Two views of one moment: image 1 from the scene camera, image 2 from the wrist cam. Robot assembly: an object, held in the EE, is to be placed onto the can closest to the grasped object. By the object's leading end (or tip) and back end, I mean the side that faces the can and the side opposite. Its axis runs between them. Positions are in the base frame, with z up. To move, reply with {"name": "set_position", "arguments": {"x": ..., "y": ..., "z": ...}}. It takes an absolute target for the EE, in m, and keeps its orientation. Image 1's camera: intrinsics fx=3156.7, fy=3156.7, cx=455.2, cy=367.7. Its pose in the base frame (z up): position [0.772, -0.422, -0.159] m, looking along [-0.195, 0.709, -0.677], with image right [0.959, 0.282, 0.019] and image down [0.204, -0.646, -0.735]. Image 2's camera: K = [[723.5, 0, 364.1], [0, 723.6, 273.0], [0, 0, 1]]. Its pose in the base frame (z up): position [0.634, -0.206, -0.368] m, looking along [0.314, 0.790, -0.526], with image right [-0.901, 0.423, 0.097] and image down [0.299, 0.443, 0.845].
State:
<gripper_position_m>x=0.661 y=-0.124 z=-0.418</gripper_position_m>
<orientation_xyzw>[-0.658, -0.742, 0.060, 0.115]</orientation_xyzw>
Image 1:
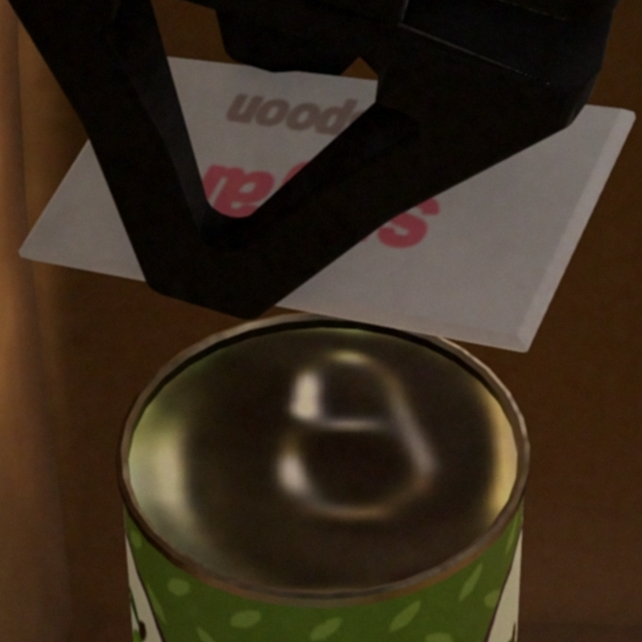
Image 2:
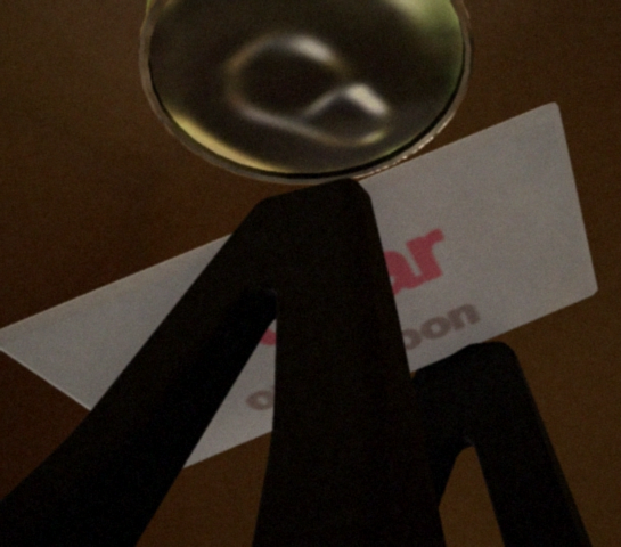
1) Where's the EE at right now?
x=0.661 y=-0.124 z=-0.418
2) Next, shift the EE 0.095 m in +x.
{"name": "set_position", "arguments": {"x": 0.756, "y": -0.124, "z": -0.418}}
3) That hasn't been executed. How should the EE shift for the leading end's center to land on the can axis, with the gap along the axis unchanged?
{"name": "set_position", "arguments": {"x": 0.661, "y": -0.124, "z": -0.418}}
